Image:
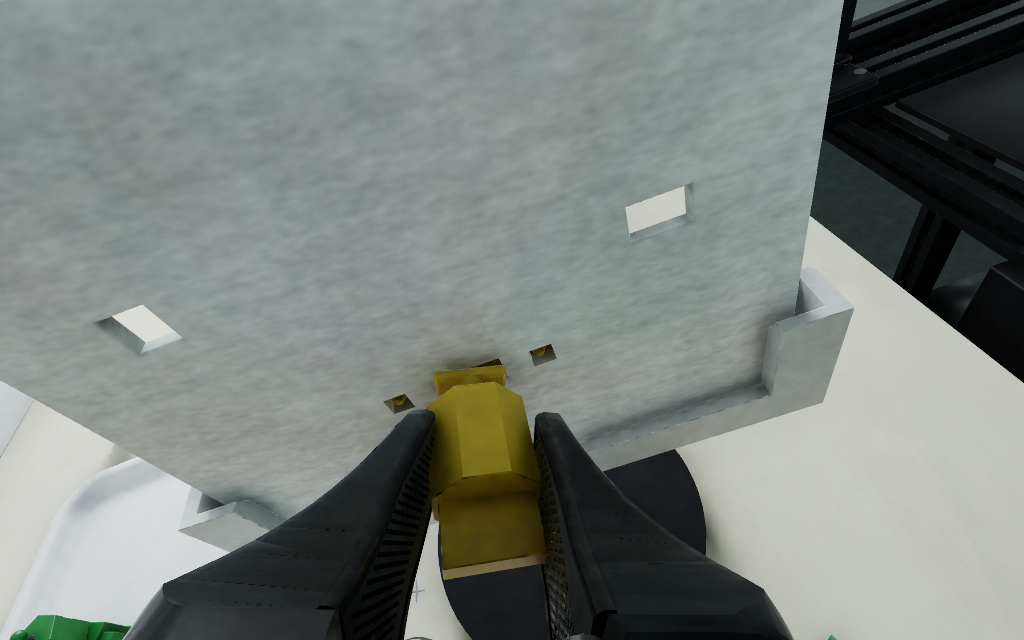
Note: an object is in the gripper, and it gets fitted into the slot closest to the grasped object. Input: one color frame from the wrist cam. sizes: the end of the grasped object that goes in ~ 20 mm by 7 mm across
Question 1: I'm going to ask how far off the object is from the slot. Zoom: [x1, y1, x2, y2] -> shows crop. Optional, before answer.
[320, 240, 710, 630]
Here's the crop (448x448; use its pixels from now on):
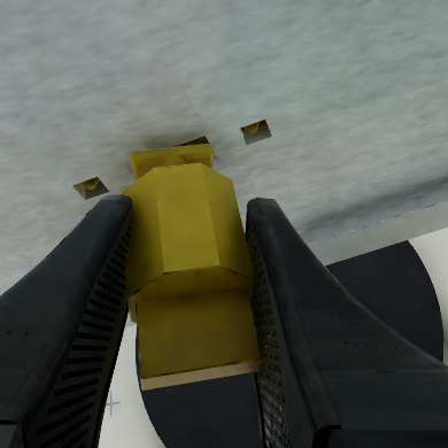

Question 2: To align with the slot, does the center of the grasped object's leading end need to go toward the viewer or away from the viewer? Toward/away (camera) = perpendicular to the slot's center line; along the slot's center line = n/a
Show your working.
Leading end at (171, 153), slot at (172, 161)
Gap along the axis ≈ 2.9 mm
Pushed straight in, it lands at (170, 145)
Its miss has a component of 15.9 px toward the viewer
Scale that way ≈ 2.56 px/mm
Offset = 15.9 / 2.56 = 6.2 mm
Answer: away

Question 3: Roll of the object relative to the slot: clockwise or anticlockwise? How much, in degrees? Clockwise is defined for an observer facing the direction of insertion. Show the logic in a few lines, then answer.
Across its leading end, its midline runs from (130, 157) to (210, 149)
Matched to the slot, that would run from (134, 166) to (209, 141)
So it's rolled about 20° clockwise
Answer: 20 degrees clockwise

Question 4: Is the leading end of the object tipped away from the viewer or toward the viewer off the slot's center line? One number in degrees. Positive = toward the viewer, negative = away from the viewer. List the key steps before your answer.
Leading end at (171, 153)
50 mm back along its center line: (200, 360)
If it were straight, that would be at (198, 359)
The difference has a component of 1.7 px away from the viewer
At about 2.15 px/mm, that's 1.7 / 2.15 = 0.8 mm
Its tail end leans asin(0.8 / 50) = 1° that way, so its leading end points toward the viewer
Answer: 1

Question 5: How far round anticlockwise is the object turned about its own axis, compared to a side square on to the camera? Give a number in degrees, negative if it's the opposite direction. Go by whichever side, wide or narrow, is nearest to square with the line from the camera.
-4

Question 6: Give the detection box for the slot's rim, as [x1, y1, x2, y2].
[126, 137, 216, 183]

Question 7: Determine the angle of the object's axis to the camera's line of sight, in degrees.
50

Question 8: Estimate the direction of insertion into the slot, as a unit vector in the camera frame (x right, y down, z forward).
[-0.17, -0.67, 0.72]

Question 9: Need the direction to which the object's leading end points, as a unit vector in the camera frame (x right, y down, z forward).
[-0.17, -0.68, 0.71]

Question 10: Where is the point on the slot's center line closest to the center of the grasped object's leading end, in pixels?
(173, 169)

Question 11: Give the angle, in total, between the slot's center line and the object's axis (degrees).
1
